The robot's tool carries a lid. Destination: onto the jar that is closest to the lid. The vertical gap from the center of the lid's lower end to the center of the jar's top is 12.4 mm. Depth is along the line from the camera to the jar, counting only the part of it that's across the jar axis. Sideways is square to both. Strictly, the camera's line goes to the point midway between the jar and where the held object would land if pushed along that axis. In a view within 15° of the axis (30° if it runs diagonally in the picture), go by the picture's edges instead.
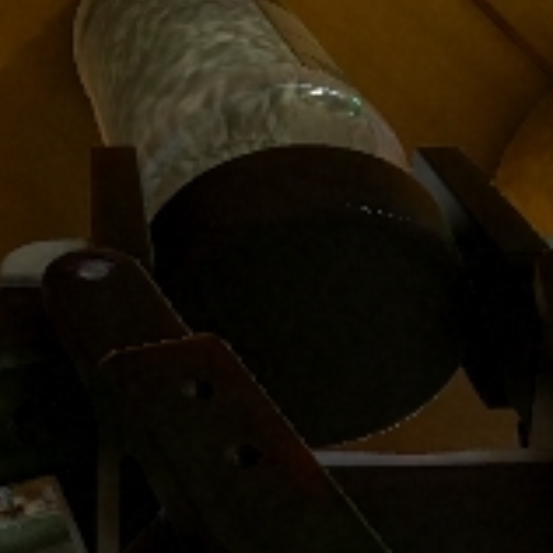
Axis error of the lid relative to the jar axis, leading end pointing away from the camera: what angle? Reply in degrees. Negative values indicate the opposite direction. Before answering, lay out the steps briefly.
Leading end at (292, 271)
10 mm back along its center line: (304, 323)
If it were straight, that would be at (314, 315)
The difference has a component of 3.2 px away from the camera
At about 5.87 px/mm, that's 3.2 / 5.87 = 0.5 mm
Its back end leans asin(0.5 / 10) = 3° that way, so its leading end points towards the camera
So: -3

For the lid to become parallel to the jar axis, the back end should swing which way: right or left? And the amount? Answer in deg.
10° right
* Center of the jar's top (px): (275, 219)
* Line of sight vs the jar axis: 37°
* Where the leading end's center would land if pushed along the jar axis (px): (267, 223)
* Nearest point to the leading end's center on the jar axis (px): (300, 267)
